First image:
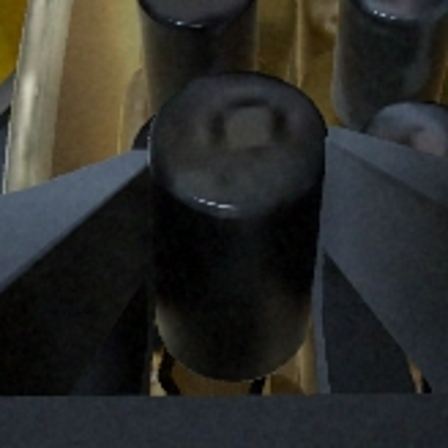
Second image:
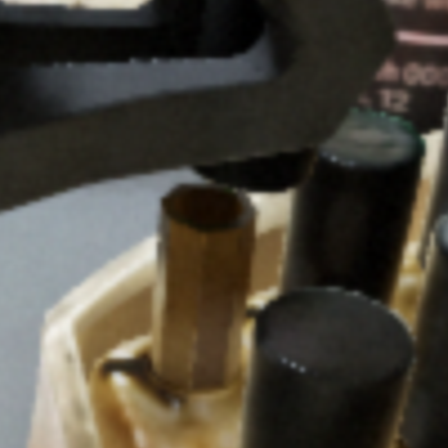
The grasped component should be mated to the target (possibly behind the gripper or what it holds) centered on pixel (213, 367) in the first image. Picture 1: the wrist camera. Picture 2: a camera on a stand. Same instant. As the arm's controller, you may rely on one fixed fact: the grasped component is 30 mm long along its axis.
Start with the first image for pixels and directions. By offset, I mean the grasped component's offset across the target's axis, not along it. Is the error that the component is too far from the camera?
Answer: Yes

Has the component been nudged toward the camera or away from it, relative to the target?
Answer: Away from it

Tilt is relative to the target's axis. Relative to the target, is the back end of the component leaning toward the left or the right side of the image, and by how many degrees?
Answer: Toward the right side, 2 degrees

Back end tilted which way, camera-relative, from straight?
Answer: Away from the camera.

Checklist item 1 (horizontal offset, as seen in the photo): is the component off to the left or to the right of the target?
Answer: Right

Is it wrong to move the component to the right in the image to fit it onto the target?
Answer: Yes

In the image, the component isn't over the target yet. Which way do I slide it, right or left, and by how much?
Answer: Left, 2.4 mm
